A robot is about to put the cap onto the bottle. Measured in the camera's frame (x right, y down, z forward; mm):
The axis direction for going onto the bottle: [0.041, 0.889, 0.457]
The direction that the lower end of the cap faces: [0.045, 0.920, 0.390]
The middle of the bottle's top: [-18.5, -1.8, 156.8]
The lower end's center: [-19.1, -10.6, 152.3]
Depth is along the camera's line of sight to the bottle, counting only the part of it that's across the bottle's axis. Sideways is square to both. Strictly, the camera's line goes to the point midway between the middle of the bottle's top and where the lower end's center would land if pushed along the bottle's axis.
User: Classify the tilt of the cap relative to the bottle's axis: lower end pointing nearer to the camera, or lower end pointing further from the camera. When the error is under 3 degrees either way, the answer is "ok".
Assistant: nearer

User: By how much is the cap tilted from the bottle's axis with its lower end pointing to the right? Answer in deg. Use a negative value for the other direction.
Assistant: 0

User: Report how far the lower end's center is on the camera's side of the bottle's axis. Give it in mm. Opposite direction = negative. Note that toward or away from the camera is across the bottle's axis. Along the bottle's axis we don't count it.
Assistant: -0.1
